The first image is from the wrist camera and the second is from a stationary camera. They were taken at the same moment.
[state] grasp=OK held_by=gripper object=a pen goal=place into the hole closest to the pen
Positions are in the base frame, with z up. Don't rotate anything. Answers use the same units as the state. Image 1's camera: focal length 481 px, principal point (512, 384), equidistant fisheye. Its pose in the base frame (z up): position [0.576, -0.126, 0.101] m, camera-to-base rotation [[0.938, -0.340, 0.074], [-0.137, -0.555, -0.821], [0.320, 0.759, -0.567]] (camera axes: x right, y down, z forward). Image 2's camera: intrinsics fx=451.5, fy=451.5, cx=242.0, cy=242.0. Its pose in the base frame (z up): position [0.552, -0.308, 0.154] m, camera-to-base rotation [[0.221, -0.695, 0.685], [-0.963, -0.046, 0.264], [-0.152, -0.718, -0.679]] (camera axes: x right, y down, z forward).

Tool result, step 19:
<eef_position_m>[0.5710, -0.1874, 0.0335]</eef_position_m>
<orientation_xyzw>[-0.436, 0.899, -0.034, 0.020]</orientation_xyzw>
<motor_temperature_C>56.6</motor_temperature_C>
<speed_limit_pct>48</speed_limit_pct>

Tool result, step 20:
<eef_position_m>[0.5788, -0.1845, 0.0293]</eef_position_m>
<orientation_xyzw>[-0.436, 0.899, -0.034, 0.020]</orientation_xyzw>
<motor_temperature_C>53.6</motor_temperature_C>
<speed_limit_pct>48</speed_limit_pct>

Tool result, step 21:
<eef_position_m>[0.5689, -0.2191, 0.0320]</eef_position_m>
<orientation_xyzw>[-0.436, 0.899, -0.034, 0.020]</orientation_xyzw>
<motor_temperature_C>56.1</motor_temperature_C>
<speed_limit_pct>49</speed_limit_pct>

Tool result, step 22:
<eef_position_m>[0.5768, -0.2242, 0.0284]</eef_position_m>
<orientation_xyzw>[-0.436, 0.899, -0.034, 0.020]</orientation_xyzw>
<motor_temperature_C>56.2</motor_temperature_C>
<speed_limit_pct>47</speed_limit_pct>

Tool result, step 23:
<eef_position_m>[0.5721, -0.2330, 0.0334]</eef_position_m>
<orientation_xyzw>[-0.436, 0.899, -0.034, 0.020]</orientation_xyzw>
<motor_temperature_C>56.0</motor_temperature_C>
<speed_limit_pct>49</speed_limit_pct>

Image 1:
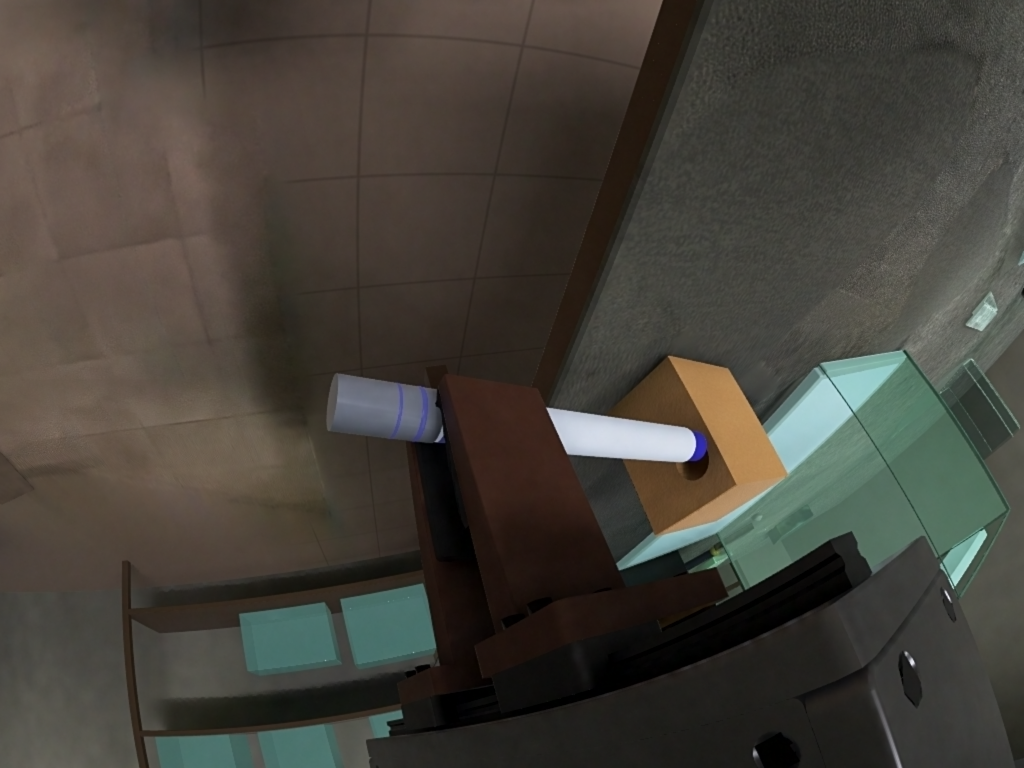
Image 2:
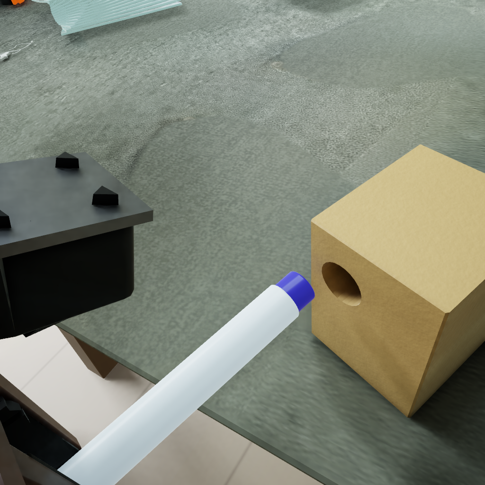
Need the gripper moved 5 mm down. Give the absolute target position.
[0.5721, -0.2330, 0.0284]
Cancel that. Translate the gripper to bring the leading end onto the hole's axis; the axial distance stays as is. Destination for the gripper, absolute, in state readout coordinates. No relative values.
[0.5666, -0.2399, 0.0341]
